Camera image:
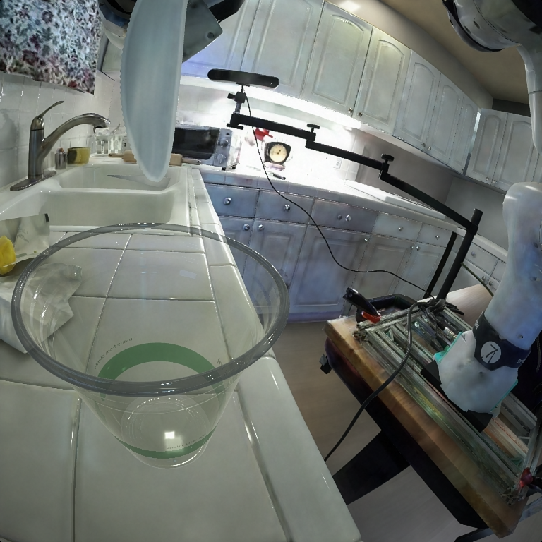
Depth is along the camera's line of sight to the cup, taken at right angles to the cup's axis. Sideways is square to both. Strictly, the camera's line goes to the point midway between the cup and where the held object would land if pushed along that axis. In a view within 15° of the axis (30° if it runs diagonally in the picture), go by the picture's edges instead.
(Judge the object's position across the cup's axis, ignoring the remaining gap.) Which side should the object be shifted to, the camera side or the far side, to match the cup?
The far side, 2.2 mm.

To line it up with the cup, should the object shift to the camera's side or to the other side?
the other side

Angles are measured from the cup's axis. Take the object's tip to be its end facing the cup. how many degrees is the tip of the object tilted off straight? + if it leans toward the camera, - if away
-3.4°

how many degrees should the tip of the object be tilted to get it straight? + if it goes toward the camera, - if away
+3.4°

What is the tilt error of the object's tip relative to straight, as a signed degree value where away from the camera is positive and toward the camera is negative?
+3.4°

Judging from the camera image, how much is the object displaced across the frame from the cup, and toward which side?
0.9 mm toward the right

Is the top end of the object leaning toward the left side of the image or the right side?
Left side

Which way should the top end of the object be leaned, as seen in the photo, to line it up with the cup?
Right
